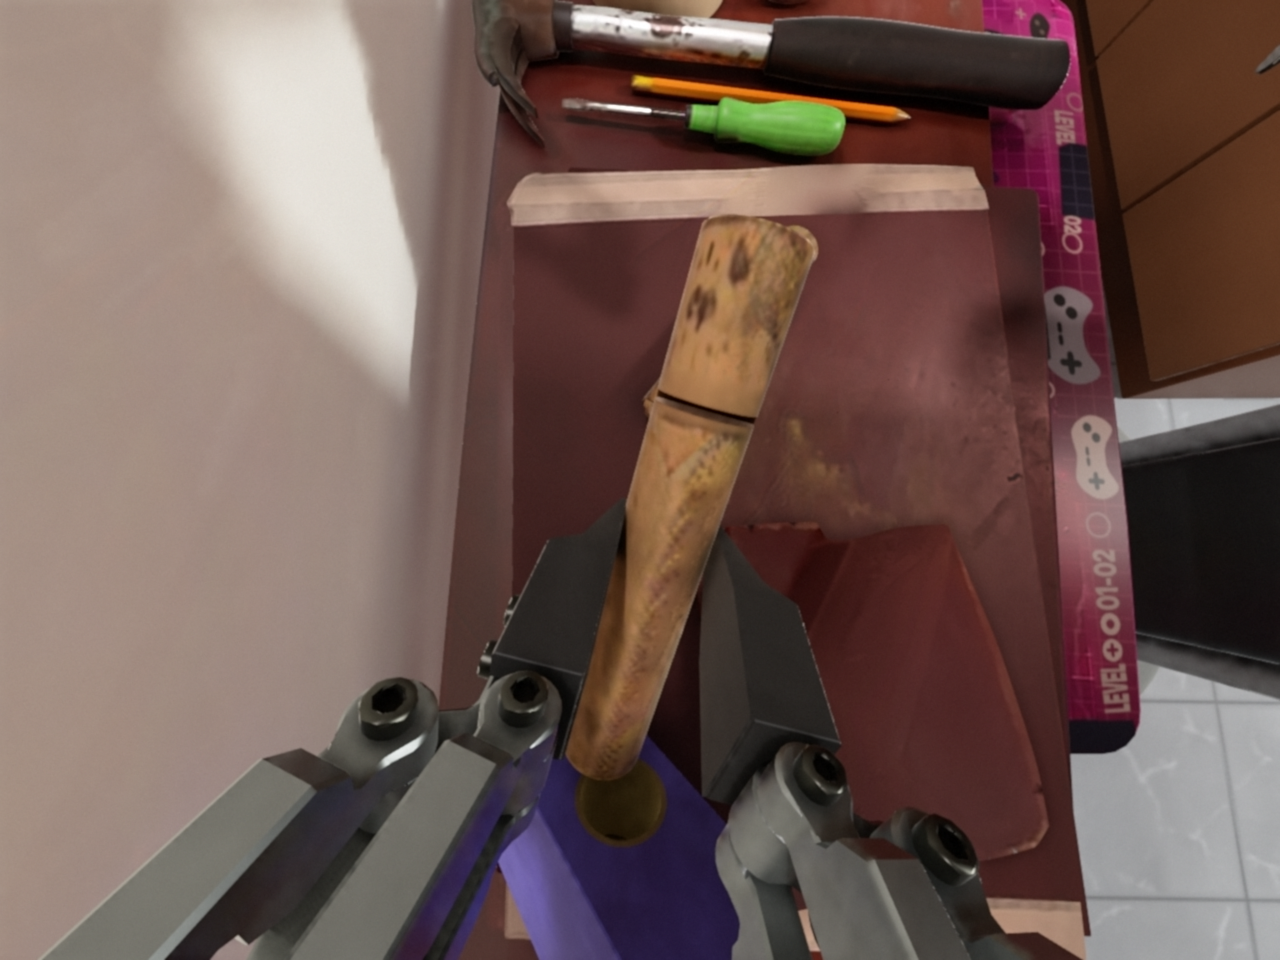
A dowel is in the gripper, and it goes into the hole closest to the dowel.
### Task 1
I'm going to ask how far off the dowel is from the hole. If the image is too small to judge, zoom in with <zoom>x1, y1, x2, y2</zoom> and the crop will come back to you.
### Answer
<zoom>360, 430, 890, 960</zoom>
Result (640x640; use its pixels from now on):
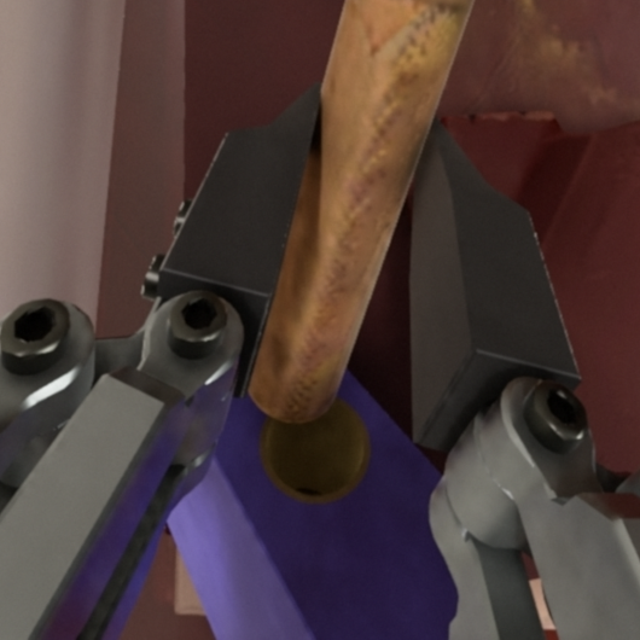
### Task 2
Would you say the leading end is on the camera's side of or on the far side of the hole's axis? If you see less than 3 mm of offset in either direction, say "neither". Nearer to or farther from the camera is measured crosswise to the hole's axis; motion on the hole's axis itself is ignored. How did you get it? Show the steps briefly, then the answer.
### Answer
Leading end at (291, 378), hole at (315, 441)
Gap along the axis ≈ 18.0 mm
Pushed straight in, it lands at (285, 432)
Its miss has a component of 5.3 px away from the camera
Scale that way ≈ 3.85 px/mm
Offset = 5.3 / 3.85 = 1.4 mm
Answer: neither
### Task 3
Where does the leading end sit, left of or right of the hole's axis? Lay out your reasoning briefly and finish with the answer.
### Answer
Leading end at (291, 378), hole at (315, 441)
Gap along the axis ≈ 18.0 mm
Pushed straight in, it lands at (285, 432)
Its miss has a component of 30.9 px left
Scale that way ≈ 3.88 px/mm
Offset = 30.9 / 3.88 = 8.0 mm
Answer: Left
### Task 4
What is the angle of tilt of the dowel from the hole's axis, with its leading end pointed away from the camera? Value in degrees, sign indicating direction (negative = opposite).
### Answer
1
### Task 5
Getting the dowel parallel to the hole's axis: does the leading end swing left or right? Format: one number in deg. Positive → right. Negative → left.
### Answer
8
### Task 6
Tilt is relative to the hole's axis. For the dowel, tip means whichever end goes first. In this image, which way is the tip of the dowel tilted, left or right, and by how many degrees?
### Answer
Left, 8 degrees
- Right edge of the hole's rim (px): (363, 448)
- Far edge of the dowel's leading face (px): (297, 340)
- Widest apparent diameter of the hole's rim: 100 px
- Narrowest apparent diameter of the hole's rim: 96 px
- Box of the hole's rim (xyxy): [266, 397, 363, 495]
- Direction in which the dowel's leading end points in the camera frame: [-0.26, 0.92, 0.30]
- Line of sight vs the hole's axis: 37 degrees
